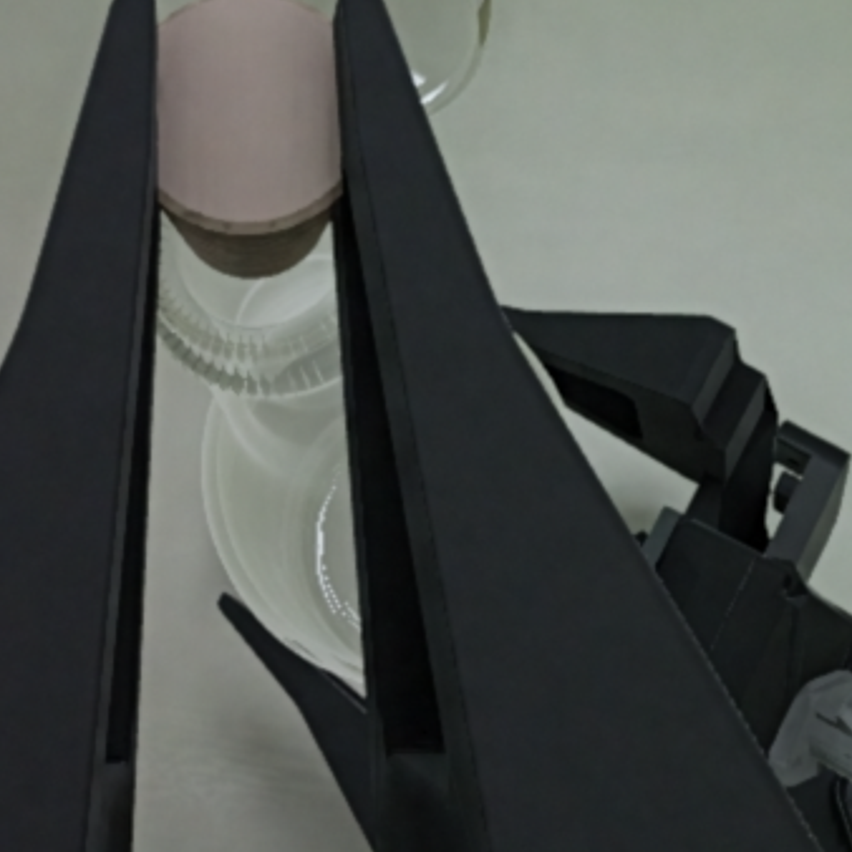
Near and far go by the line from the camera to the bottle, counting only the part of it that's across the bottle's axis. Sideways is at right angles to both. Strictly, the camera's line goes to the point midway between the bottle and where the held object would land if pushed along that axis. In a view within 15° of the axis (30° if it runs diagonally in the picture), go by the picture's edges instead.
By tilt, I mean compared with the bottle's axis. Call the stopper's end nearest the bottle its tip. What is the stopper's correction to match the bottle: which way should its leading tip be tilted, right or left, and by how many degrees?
Right, 6 degrees
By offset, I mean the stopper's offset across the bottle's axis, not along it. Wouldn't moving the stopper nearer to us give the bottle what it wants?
Yes
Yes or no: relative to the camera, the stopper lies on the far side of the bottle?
Yes
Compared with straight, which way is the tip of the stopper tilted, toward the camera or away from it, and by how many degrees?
Away from the camera, 8°
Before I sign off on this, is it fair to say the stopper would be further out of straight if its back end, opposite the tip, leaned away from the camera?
No
